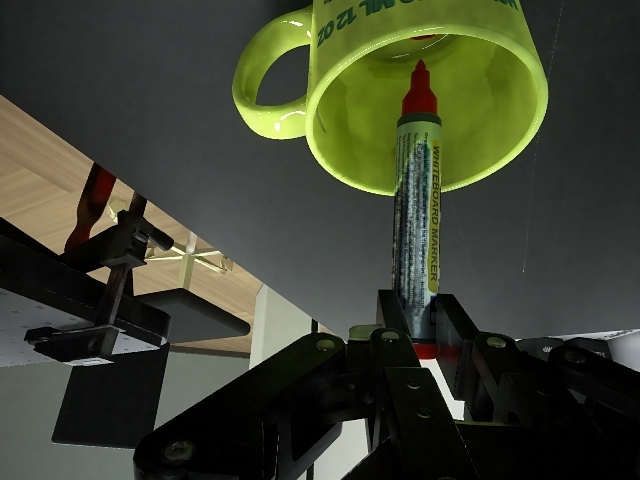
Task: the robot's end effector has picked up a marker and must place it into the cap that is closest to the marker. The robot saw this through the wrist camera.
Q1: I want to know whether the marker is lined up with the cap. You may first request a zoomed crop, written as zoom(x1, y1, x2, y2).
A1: zoom(350, 0, 520, 170)
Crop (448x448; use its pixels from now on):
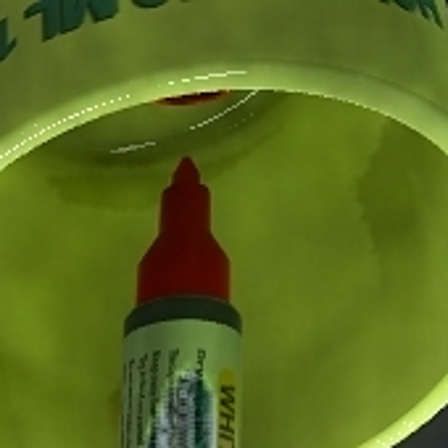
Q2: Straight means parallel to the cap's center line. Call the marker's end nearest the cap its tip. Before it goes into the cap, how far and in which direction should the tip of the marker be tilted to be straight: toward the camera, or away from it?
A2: 11° toward the camera
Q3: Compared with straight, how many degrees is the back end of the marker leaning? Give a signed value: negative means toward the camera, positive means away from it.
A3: -11°
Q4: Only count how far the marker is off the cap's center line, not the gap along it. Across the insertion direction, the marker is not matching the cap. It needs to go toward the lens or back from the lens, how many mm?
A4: Back from the lens, 4.8 mm.
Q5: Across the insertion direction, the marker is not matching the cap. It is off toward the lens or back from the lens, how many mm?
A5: Toward the lens, 4.8 mm.
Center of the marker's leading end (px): (186, 157)
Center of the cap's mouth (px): (187, 82)
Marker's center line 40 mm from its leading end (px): (180, 403)
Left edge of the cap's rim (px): (139, 86)
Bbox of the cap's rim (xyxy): [139, 60, 236, 102]
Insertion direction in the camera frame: [0.01, -1.00, -0.04]
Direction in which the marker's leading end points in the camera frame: [0.06, -0.99, 0.14]
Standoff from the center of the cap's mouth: 13.6 mm
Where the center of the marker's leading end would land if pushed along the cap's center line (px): (188, 68)
